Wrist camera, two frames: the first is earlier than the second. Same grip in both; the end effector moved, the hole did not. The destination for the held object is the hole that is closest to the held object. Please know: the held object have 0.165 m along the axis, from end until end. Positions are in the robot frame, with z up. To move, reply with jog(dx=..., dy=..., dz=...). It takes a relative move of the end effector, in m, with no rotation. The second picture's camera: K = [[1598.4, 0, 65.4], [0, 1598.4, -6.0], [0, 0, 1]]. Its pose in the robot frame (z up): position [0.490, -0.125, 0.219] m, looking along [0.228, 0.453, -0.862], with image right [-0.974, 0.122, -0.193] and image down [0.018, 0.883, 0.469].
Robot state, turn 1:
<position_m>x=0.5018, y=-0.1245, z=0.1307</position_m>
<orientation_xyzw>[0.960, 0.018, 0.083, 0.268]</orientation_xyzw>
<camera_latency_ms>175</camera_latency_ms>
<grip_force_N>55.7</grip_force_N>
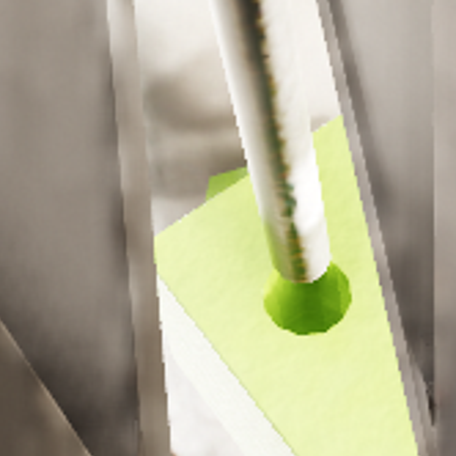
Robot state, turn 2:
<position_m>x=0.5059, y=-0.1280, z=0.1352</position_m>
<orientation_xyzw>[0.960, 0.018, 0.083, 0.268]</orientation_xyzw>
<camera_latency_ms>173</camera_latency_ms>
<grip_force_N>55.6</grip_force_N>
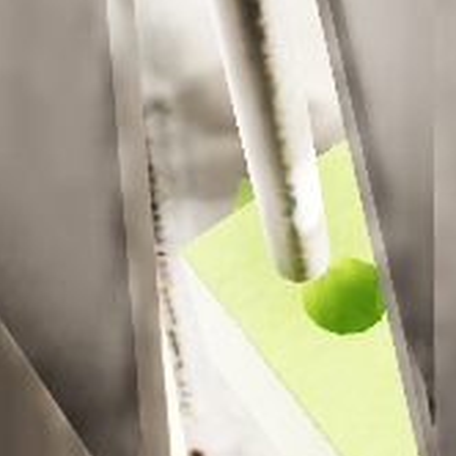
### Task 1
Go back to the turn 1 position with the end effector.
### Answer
jog(dx=-0.0041, dy=0.0035, dz=-0.0045)
